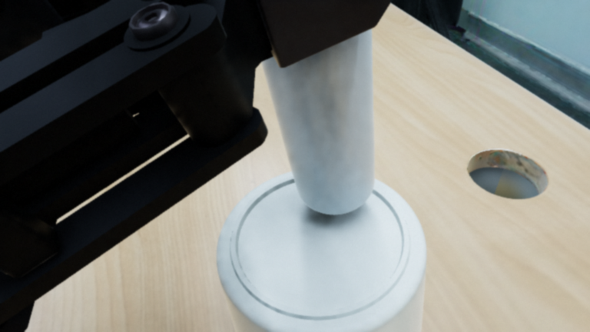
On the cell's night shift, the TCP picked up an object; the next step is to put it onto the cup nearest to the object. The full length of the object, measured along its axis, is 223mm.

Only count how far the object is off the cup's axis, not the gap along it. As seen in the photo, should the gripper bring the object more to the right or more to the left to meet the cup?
It should bring it more to the left.
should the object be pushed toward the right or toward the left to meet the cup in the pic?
toward the left
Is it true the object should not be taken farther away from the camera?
Yes
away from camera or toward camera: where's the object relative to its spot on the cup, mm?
away from camera, 12 mm
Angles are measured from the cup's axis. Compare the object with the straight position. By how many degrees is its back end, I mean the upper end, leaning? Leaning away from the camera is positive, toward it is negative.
-9°
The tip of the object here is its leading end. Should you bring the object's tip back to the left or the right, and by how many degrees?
The left, 4°
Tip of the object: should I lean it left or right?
Left.
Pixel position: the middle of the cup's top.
[318, 235]
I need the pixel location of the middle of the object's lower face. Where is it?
[335, 183]
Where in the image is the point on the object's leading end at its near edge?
[338, 216]
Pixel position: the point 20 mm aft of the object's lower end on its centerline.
[329, 141]
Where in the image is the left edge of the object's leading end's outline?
[297, 187]
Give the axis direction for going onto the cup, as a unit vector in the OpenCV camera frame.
[0.10, 0.74, 0.66]
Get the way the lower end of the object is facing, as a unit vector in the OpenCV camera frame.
[0.17, 0.62, 0.77]
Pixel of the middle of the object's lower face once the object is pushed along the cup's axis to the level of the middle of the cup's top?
[336, 206]
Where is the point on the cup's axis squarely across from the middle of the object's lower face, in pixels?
[316, 212]
